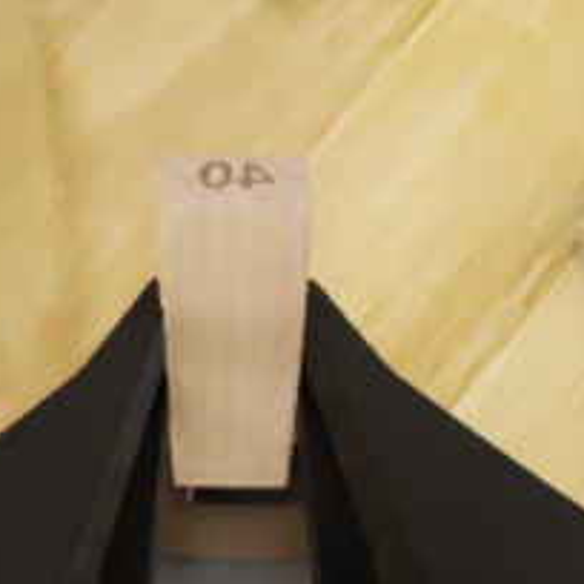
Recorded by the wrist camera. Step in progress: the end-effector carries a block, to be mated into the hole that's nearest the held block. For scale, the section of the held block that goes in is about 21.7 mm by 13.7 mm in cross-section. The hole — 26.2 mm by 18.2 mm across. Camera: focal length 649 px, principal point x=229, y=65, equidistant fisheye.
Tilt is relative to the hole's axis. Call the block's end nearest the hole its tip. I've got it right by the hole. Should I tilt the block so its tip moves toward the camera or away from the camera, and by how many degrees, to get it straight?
Tip toward the camera, 7.9°
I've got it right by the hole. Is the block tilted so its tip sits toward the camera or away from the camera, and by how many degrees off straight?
Tip away from the camera, 7.9°
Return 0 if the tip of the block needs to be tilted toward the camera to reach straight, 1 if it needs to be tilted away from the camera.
0
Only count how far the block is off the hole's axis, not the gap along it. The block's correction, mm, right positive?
5 mm
